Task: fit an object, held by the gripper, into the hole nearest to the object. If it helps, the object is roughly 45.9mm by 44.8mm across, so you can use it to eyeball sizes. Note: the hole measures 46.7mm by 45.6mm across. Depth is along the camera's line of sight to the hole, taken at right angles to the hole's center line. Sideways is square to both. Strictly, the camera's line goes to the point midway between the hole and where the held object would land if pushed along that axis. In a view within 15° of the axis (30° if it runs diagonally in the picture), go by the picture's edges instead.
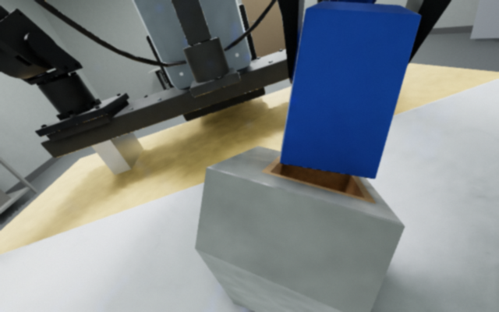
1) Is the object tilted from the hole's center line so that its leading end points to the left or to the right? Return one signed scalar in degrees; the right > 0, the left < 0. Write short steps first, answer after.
Leading end at (318, 161)
50 mm back along its center line: (337, 71)
If it were straight, that would be at (343, 72)
The difference has a component of 5.2 px to the left
At about 1.97 px/mm, that's 5.2 / 1.97 = 2.6 mm
Its back end leans asin(2.6 / 50) = 3° that way, so its leading end points to the right
Final answer: 3

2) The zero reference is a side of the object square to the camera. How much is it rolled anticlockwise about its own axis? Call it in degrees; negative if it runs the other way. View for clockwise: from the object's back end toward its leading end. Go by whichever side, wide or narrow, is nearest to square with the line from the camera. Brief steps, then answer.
Across its leading end, its midline runs from (280, 154) to (359, 167)
Square to the camera, that would run from (281, 153) to (361, 169)
So it's rolled about 11° anticlockwise
Final answer: 11

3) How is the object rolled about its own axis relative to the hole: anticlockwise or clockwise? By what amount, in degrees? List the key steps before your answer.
Across its leading end, its midline runs from (280, 154) to (359, 167)
Matched to the hole, that would run from (281, 153) to (361, 169)
So it's rolled about 9° anticlockwise
Final answer: 9° anticlockwise

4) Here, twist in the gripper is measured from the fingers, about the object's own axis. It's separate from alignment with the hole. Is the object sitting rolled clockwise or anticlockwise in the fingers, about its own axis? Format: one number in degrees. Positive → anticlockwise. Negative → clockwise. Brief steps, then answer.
Across its leading end, its midline runs from (280, 154) to (359, 167)
Square in the fingers, that would run from (280, 153) to (361, 169)
So it's rolled about 9° anticlockwise
Final answer: 9

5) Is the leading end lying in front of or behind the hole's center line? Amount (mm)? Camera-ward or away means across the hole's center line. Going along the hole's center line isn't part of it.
Can't tell exactly from this view: somewhere between 4.0 mm in front and 7.0 mm behind. I'd look again from closer, or from another side.

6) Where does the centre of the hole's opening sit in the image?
(315, 173)

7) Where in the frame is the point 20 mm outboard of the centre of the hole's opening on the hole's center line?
(324, 141)

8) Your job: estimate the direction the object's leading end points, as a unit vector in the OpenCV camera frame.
[-0.13, 0.97, 0.22]

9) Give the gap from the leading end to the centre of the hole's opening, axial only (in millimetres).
7.9

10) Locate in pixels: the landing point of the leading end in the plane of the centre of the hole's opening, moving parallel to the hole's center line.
(315, 173)
